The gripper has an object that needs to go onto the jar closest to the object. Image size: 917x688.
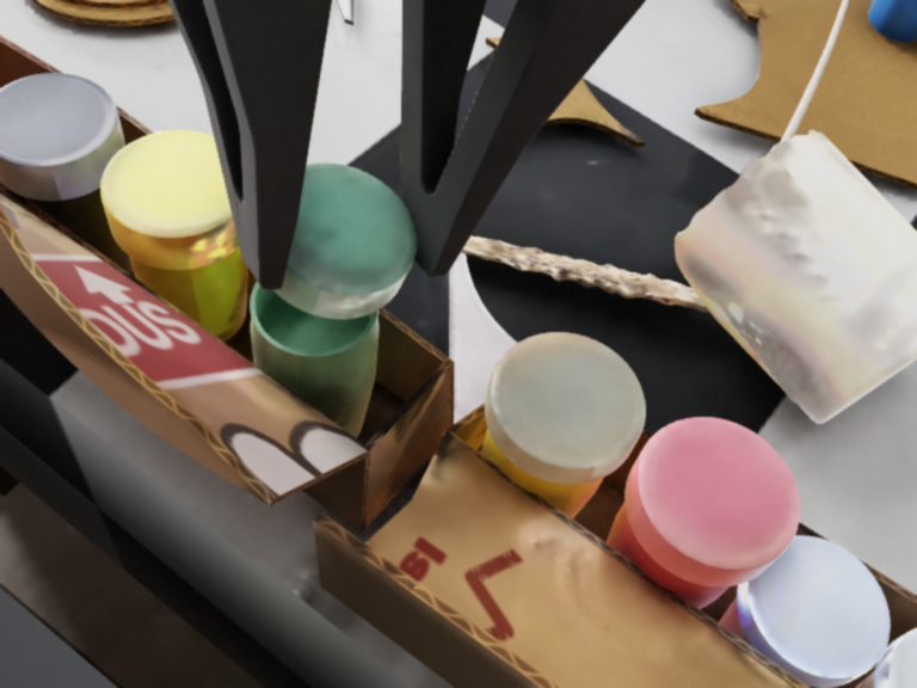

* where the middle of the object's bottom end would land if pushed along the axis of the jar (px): (329, 275)
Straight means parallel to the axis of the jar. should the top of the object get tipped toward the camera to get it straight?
no
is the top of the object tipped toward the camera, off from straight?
yes
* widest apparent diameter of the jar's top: 129 px
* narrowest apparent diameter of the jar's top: 104 px
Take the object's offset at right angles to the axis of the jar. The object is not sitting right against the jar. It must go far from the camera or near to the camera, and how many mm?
Near to the camera, by 7 mm.
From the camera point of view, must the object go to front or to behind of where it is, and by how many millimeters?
To front, 7 mm
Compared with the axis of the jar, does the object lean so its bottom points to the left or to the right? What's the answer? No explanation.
left
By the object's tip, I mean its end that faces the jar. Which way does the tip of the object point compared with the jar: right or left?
Left
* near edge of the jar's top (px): (314, 357)
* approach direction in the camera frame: [-0.11, 0.54, 0.83]
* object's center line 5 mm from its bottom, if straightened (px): (329, 235)
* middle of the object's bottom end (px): (329, 252)
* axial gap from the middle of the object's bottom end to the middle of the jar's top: 7 mm
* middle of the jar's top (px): (314, 302)
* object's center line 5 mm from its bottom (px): (336, 237)
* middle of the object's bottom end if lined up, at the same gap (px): (314, 280)
